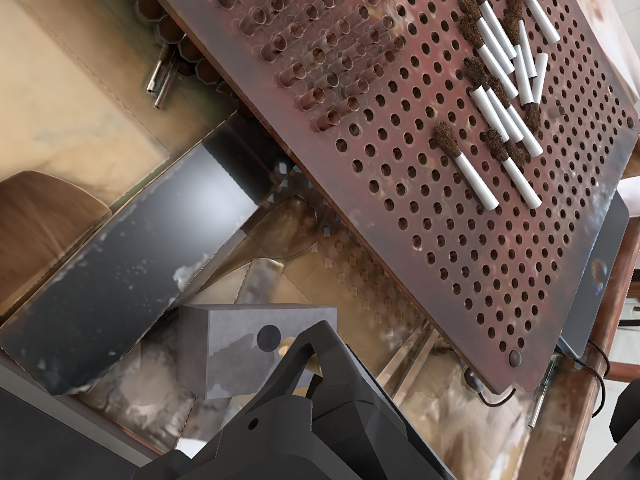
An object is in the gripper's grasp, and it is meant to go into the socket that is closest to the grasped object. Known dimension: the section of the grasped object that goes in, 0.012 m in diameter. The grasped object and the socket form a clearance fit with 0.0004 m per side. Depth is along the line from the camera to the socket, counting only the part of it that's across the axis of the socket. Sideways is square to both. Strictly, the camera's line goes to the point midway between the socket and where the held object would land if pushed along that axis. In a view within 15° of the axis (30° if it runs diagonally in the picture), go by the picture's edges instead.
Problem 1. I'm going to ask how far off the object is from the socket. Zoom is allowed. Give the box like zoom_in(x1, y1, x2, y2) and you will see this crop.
zoom_in(240, 300, 340, 400)
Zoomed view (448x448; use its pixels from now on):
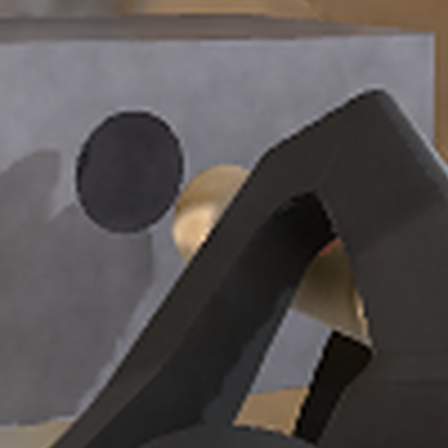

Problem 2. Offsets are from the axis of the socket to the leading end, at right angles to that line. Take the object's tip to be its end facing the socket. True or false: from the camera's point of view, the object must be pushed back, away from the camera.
False

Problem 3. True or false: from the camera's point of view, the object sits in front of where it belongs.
False

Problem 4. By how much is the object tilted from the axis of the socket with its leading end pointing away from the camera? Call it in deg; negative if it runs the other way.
0

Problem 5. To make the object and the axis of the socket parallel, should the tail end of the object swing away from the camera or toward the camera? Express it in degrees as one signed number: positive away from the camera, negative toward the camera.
0
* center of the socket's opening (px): (130, 171)
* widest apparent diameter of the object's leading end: 114 px
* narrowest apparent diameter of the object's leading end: 94 px
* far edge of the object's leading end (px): (263, 232)
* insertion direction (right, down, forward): [-0.56, 0.07, 0.83]
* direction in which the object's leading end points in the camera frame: [-0.56, 0.05, 0.83]
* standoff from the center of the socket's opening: 13.7 mm
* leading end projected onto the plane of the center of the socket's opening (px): (154, 202)
